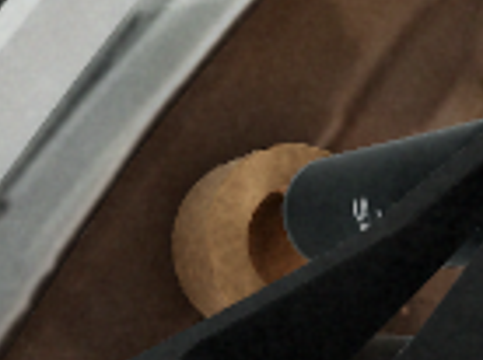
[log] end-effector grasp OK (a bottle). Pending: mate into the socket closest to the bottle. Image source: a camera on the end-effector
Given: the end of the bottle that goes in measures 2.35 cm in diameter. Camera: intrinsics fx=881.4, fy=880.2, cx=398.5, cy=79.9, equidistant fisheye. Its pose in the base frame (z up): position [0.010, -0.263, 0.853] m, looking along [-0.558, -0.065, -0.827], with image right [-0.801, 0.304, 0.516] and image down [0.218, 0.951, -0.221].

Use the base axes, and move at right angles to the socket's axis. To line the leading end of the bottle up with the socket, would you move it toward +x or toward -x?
+x

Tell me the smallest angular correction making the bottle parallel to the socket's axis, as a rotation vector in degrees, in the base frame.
[2, 1, 0]

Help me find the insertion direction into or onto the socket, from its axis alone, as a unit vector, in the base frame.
[0.00, 0.00, -1.00]

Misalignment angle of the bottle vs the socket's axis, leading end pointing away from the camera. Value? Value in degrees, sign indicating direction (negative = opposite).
-2

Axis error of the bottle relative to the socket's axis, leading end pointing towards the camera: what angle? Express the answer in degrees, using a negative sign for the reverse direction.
2

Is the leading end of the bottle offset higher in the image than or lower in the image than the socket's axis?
higher

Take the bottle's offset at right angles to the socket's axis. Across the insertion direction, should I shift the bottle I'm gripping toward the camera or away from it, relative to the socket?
I should shift it toward the camera.

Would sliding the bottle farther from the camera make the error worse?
Yes

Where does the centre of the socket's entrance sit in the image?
[300, 240]

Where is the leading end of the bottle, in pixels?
[329, 213]

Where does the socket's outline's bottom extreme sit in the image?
[310, 296]

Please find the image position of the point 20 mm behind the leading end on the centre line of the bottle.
[379, 207]

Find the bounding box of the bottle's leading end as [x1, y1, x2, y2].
[279, 158, 376, 268]

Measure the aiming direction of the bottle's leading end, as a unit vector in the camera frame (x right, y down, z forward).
[-0.55, 0.19, 0.82]

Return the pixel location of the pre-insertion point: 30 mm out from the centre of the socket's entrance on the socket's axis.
[366, 231]

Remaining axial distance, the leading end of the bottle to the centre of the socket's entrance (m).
0.0105 m

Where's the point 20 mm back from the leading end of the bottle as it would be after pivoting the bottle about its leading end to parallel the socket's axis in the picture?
[376, 203]

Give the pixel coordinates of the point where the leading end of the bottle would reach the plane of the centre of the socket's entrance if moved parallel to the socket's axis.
[308, 217]
